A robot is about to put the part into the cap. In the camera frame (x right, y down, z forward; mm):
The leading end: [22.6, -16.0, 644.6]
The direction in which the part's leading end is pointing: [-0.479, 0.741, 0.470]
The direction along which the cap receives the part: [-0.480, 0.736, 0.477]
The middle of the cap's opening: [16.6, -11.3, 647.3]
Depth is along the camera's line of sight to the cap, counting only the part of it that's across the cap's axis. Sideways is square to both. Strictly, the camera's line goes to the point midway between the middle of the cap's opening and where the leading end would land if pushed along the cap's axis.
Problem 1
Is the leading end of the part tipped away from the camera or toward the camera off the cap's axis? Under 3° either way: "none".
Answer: none
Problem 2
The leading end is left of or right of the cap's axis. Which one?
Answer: Right
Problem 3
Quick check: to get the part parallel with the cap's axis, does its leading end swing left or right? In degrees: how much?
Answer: 0°
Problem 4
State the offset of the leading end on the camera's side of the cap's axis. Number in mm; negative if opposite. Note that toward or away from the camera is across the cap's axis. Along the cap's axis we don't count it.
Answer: -1.1
